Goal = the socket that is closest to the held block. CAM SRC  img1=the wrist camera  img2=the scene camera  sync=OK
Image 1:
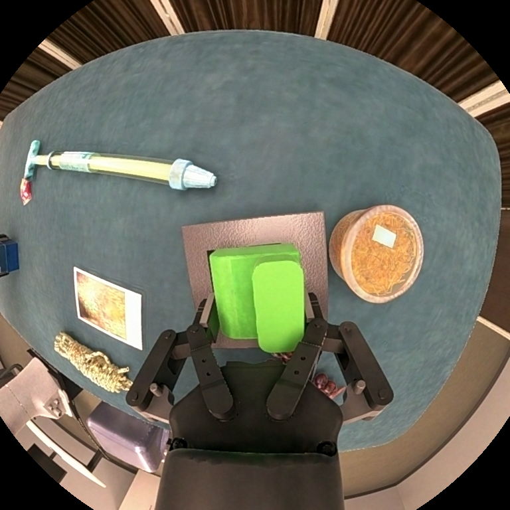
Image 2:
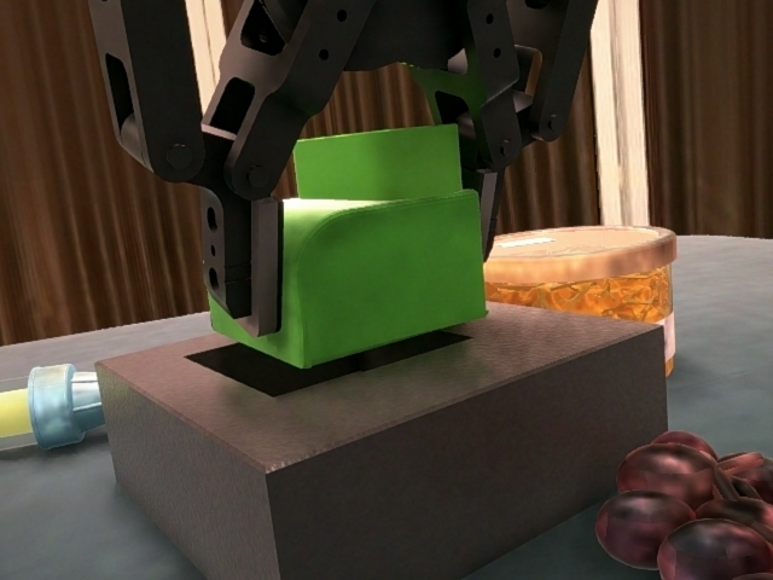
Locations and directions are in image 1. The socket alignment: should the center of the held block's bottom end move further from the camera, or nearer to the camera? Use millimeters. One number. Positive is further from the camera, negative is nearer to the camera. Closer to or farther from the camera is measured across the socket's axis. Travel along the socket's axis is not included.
+4.5
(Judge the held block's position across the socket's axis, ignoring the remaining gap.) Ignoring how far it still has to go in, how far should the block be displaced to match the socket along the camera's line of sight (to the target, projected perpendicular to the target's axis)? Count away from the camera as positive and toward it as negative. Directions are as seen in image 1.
+4.5 mm
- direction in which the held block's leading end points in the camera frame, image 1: [0.06, -0.19, 0.98]
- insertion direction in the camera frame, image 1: [0.06, -0.16, 0.98]
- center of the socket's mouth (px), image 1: (247, 283)
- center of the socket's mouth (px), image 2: (323, 347)
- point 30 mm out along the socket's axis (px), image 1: (243, 295)
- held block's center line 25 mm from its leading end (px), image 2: (336, 243)
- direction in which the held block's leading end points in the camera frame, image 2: [0.09, 0.97, 0.20]
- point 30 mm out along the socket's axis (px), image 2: (310, 249)
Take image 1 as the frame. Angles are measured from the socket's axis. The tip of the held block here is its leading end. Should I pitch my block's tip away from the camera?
Yes.
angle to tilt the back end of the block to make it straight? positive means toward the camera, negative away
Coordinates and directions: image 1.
+2°
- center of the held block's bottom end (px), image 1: (257, 282)
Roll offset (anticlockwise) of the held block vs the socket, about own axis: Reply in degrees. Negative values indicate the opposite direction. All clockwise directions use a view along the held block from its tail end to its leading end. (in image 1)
-1
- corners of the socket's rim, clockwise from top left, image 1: (206, 250), (281, 242), (286, 313), (217, 318)
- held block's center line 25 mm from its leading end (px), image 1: (256, 293)
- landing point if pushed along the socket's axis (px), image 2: (347, 339)
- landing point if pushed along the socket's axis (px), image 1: (258, 281)
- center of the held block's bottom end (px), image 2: (345, 323)
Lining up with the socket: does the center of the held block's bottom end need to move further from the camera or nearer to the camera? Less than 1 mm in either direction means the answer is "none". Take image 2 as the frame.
nearer
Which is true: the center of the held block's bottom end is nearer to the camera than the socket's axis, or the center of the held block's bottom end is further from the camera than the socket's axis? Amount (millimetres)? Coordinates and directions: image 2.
6.0 mm further
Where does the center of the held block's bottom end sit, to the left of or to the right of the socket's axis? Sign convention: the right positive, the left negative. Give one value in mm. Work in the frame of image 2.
+7.6
